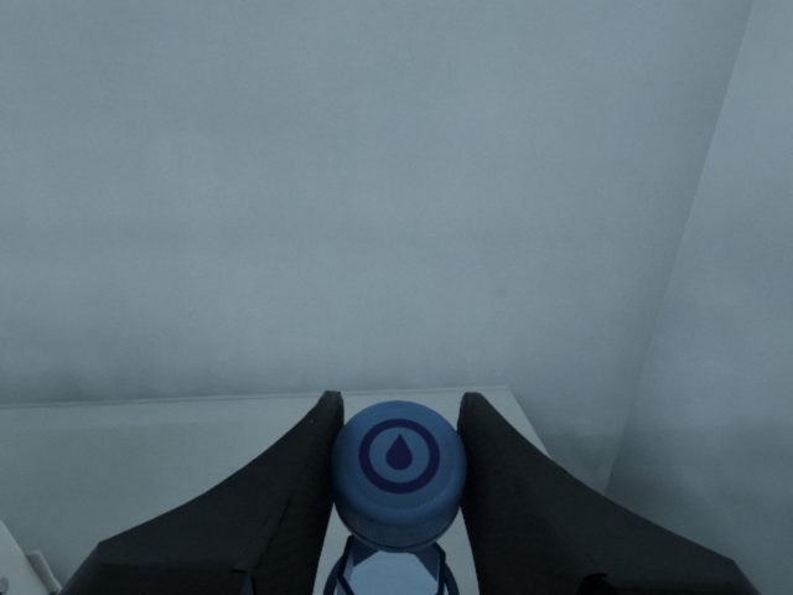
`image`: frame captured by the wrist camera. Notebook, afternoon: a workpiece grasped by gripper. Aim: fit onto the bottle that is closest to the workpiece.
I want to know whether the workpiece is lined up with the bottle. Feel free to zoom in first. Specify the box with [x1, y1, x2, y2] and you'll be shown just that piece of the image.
[280, 355, 520, 595]
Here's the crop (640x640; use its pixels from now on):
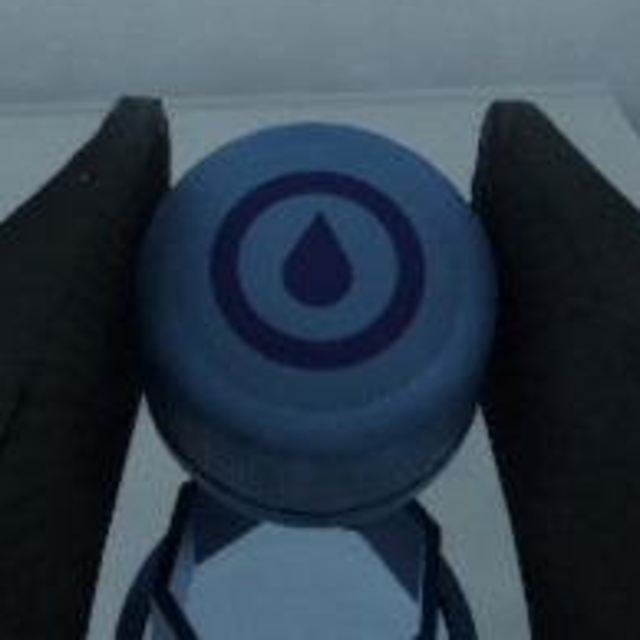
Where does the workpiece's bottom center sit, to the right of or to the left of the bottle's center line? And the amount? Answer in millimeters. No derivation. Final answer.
right, 0.3 mm
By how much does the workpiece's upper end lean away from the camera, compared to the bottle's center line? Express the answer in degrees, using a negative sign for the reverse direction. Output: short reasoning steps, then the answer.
If it were straight, the workpiece would be seen about 43° from end-on
It's seen about 27° from end-on
Its upper end leans 43 - 27 = 16° nearer to the camera, so its bottom points further from the camera
So: -16
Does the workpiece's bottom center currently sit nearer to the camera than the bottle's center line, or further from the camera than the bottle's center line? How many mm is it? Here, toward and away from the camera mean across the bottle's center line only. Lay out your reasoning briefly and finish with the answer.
Bottom at [312, 341], bottle at [299, 558]
Gap along the axis ≈ 11.8 mm
Pushed straight on, it lands at [308, 433]
Its miss has a component of 124.5 px further from the camera
Scale that way ≈ 10.18 px/mm
Offset = 124.5 / 10.18 = 12.2 mm
So: further, 12.2 mm
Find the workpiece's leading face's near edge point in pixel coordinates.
[303, 530]
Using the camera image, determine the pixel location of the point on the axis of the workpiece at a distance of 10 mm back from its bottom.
[316, 283]
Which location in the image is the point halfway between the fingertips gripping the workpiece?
[316, 203]
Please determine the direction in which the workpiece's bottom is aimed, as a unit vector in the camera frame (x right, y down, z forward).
[-0.03, 0.78, 0.63]
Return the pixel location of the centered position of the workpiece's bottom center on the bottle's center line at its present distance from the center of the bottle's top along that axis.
[303, 460]
